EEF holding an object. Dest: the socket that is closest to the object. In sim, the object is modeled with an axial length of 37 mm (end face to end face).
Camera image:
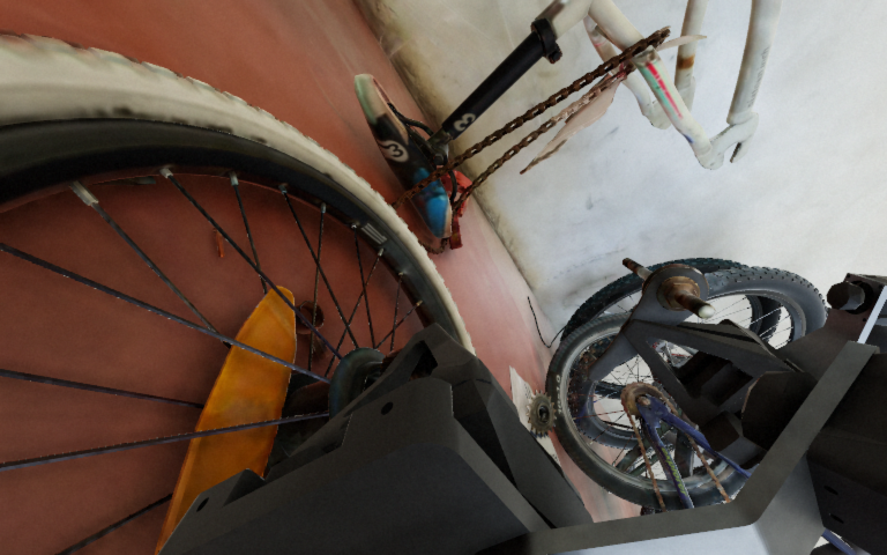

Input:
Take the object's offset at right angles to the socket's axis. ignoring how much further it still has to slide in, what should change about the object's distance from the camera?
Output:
make it closer
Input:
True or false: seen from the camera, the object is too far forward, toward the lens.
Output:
False
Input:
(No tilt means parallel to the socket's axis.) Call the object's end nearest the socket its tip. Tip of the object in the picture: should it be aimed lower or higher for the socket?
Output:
lower
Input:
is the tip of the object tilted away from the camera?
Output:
yes
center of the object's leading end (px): (394, 373)
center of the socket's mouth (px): (388, 399)
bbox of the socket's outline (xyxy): [364, 365, 408, 436]
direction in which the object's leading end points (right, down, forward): [-0.79, 0.34, 0.52]
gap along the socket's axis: 4 mm
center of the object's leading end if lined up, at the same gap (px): (393, 397)
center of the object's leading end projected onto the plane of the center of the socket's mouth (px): (389, 375)
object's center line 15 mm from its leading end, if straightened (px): (417, 366)
